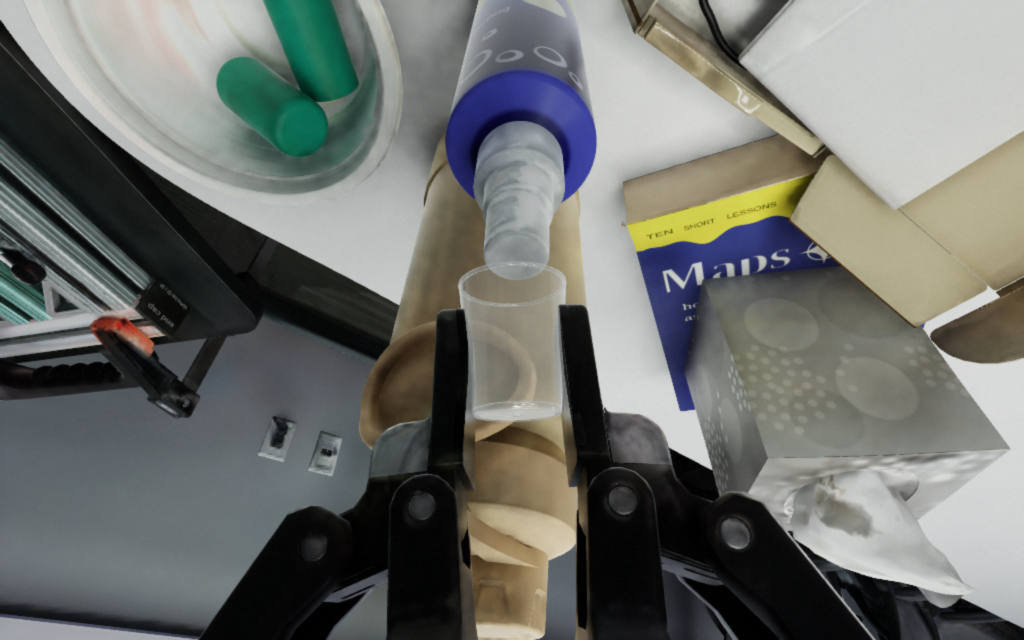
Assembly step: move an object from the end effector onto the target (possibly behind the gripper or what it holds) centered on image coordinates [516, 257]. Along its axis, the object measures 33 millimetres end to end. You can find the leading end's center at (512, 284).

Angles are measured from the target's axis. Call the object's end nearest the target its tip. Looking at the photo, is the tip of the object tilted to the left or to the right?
To the left.
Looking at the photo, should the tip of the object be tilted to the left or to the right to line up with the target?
To the right.
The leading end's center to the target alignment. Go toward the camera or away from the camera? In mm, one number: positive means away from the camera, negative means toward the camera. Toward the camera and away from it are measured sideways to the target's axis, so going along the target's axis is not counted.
-2.7
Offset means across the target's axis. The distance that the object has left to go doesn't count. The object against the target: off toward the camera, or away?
away
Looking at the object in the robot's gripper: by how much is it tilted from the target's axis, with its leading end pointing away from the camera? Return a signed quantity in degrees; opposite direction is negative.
-22
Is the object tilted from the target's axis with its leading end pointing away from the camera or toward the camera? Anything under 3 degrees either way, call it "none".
toward
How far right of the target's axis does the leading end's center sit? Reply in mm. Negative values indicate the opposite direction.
-0.7
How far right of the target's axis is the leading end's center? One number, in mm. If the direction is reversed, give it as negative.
-0.7
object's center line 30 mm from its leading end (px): (516, 401)
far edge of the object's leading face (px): (510, 304)
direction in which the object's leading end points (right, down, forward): [-0.03, -0.94, 0.33]
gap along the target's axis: 7.6 mm
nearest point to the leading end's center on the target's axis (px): (515, 277)
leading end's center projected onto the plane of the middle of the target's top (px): (513, 264)
